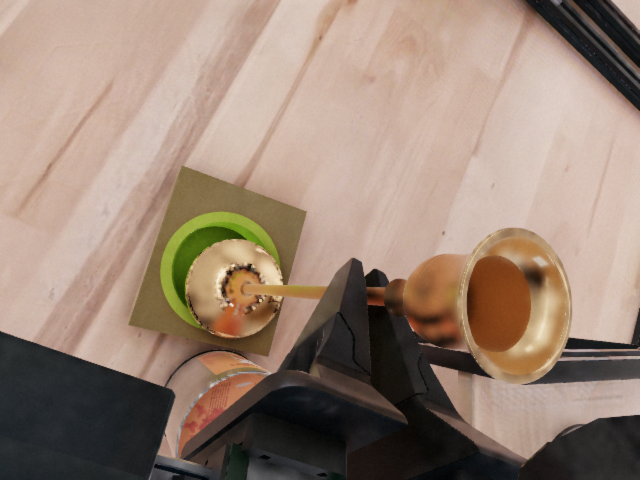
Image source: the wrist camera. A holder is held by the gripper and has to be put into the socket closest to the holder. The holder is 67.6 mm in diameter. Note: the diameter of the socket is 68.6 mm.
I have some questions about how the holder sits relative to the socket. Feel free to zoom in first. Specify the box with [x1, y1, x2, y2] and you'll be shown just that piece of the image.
[70, 110, 440, 480]
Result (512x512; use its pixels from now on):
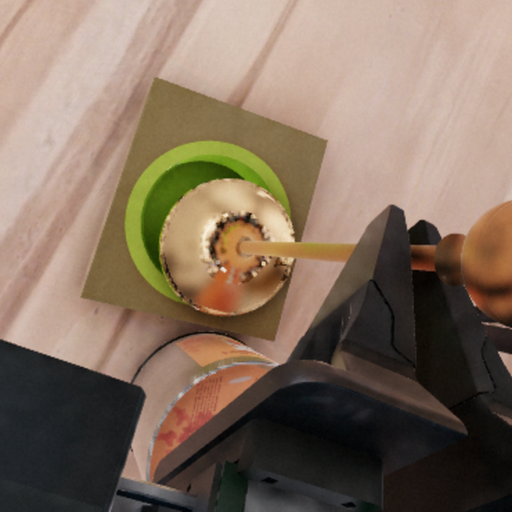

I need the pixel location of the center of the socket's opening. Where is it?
(212, 222)

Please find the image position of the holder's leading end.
(228, 246)

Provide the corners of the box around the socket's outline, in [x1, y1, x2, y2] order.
[140, 155, 278, 292]

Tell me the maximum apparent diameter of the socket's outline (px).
138 px

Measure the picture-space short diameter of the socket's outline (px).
137 px

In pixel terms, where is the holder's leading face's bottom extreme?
(227, 315)

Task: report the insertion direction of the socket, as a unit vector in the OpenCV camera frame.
[-0.41, 0.09, 0.91]

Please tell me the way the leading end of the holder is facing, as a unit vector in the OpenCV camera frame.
[-0.42, 0.08, 0.90]

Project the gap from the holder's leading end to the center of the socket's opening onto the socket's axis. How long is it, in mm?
Can't tell exactly from nearly end-on: probably 0 to 8 mm. A look from the side would settle it.

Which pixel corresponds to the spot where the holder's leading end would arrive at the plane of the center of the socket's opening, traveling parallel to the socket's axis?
(227, 246)

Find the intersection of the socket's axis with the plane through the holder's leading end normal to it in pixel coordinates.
(213, 222)

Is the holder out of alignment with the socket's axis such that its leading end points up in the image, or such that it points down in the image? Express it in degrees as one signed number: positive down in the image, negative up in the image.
-1

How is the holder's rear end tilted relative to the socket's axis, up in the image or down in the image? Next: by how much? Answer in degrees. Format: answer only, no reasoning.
down, 1°

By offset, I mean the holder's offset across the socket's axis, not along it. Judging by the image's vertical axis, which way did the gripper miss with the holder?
Down

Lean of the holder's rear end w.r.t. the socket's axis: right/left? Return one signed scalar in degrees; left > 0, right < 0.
0
